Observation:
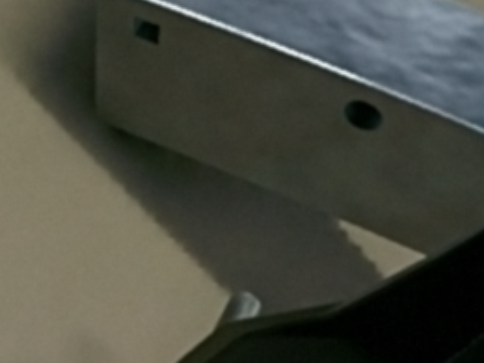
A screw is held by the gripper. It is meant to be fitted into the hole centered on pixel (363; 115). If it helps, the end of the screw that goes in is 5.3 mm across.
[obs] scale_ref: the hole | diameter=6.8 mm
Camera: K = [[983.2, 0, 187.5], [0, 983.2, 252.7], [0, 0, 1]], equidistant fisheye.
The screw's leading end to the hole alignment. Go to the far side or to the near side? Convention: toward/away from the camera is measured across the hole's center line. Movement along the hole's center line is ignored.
near side

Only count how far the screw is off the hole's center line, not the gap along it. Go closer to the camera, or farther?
Closer.
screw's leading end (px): [247, 299]
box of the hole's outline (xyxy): [343, 100, 382, 130]
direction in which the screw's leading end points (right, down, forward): [0.43, -0.75, 0.50]
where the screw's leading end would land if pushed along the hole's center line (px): [315, 158]
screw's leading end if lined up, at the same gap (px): [296, 264]
